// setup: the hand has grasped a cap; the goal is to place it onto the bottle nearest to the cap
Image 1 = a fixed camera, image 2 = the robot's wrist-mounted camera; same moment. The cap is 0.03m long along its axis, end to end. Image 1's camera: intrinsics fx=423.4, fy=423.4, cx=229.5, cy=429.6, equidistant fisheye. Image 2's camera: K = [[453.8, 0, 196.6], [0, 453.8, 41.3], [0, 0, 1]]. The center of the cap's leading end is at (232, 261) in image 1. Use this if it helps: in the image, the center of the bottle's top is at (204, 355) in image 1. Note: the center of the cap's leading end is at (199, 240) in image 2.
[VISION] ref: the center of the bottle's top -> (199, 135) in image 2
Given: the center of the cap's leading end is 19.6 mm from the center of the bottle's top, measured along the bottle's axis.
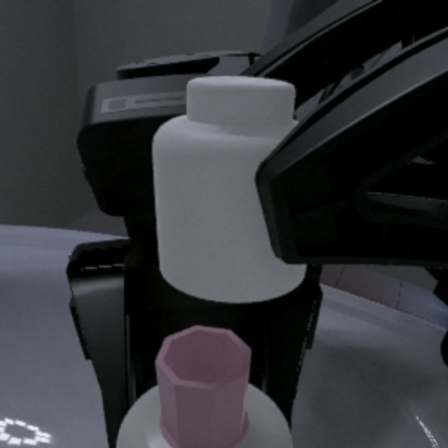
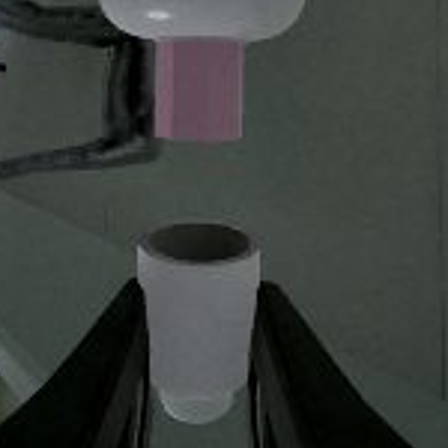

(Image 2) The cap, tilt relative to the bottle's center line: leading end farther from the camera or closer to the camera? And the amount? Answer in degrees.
closer, 1°
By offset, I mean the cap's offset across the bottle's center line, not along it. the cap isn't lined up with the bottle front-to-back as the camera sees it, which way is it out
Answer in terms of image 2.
forward, toward the camera
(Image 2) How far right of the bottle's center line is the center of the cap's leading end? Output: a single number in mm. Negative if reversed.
0
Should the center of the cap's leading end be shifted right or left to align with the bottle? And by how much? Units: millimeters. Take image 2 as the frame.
0 mm
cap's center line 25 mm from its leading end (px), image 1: (240, 110)
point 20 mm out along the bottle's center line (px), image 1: (205, 263)
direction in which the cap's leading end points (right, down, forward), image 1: [-0.03, 0.61, 0.79]
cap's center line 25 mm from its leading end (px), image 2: (196, 372)
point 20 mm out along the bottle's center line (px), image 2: (197, 233)
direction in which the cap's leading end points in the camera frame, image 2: [0.02, -1.00, 0.05]
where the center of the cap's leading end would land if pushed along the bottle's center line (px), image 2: (201, 138)
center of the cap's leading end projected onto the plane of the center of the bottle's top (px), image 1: (227, 350)
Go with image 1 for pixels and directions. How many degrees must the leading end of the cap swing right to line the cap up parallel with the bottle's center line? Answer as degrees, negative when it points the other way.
-1
